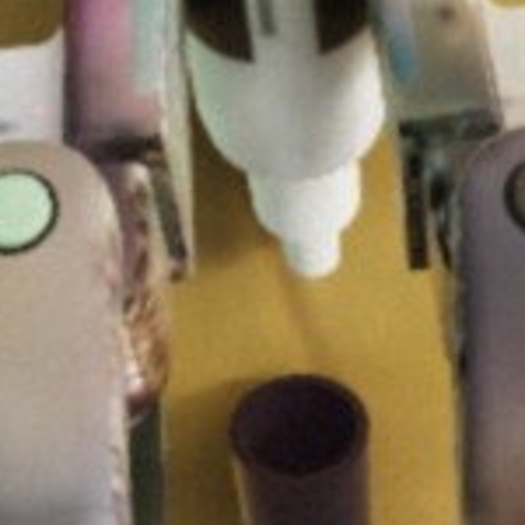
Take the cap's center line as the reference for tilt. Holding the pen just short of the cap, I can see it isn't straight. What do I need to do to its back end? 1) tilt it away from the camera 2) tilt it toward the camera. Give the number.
1
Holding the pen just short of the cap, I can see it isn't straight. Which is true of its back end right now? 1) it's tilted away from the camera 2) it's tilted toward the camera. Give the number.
2
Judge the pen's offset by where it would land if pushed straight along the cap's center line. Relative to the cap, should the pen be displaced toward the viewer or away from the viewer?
Toward the viewer
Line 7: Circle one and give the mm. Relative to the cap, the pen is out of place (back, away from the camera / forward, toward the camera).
Back, away from the camera, 2 mm
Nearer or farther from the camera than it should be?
farther
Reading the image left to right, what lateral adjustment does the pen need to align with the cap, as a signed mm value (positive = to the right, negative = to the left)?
-3 mm
